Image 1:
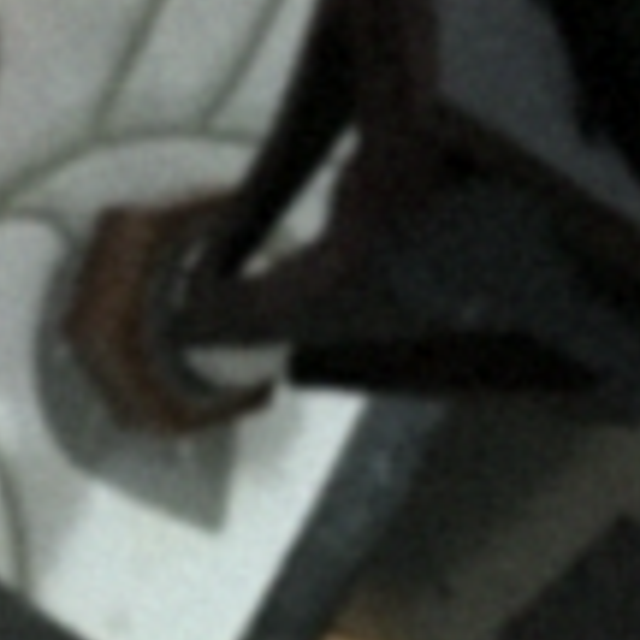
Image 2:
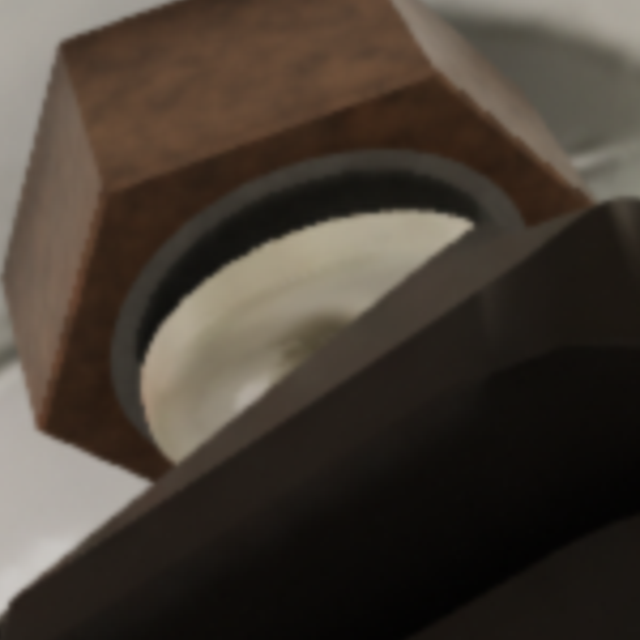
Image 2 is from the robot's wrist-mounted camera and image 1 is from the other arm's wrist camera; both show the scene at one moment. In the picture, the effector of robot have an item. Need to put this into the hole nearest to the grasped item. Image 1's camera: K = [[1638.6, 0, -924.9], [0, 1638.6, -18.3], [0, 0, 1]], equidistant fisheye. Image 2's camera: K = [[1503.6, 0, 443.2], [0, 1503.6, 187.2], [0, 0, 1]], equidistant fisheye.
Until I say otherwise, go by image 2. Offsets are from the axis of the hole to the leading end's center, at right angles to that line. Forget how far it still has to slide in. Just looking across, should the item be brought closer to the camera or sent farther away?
farther away

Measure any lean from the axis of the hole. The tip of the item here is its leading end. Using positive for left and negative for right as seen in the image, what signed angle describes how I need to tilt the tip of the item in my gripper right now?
3°

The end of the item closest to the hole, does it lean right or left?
It leans right.

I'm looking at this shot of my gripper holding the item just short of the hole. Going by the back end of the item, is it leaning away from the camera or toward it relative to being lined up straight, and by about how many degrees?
Away from the camera, 8°

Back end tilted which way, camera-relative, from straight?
Away from the camera.
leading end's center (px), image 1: (241, 299)
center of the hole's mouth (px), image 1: (216, 312)
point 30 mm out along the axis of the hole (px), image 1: (320, 325)
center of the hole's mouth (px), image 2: (328, 326)
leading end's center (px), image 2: (332, 337)
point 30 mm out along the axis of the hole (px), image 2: (470, 634)
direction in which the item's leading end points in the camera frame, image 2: [-0.34, -0.73, 0.59]
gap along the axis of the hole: 4.3 mm
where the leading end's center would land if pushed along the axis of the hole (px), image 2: (315, 299)
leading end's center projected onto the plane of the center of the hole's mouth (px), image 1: (227, 297)
